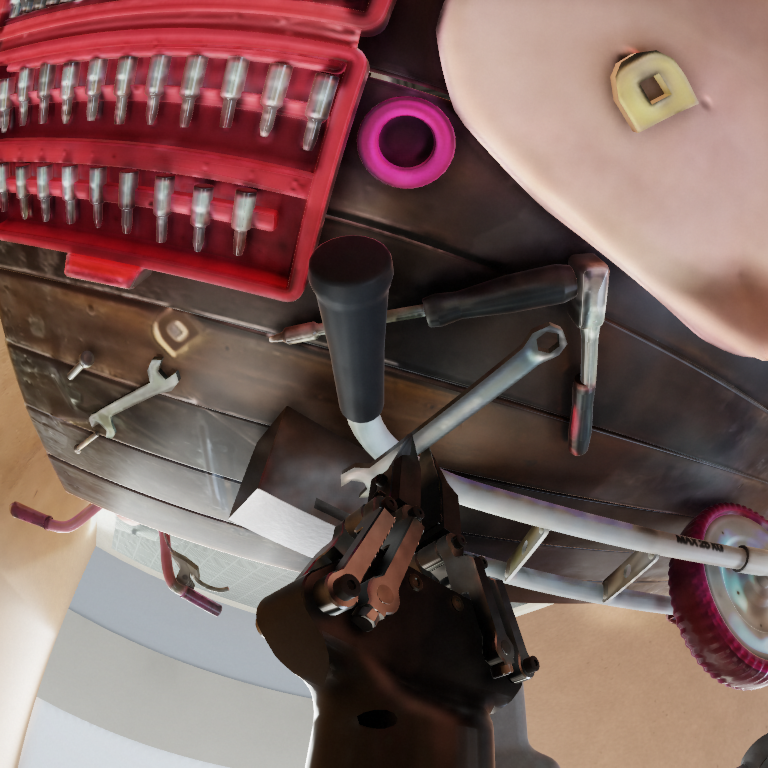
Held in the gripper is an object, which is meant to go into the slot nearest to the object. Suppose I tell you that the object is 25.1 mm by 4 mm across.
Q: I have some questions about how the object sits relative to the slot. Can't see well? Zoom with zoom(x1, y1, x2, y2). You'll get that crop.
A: zoom(290, 360, 480, 550)
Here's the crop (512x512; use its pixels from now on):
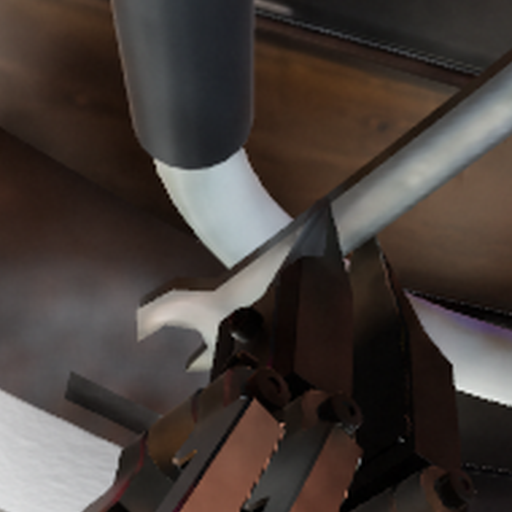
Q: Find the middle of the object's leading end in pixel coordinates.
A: [162, 350]
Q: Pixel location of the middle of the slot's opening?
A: [121, 410]
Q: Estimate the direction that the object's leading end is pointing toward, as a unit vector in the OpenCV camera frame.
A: [-0.65, 0.58, 0.50]
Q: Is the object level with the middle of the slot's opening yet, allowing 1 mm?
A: No
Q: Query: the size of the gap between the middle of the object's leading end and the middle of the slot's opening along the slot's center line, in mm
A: 14 mm
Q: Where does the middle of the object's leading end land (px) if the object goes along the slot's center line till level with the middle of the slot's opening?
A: [126, 377]
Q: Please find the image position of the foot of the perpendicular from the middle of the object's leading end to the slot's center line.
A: [157, 384]
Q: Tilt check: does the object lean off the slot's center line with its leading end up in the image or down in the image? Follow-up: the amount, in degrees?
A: Up, 2°
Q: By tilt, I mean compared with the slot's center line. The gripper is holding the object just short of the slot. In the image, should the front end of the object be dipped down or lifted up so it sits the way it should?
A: down
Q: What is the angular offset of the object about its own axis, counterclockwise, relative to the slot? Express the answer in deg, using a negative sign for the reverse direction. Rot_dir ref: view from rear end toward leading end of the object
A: -7
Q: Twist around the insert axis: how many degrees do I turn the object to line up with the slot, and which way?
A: 7°, counterclockwise
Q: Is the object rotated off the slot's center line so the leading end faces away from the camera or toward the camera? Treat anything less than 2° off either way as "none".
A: none
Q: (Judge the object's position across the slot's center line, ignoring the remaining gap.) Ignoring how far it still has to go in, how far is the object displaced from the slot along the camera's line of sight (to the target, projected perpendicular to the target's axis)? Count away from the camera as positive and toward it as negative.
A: +8 mm
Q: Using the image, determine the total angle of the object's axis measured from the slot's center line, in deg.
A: 2°
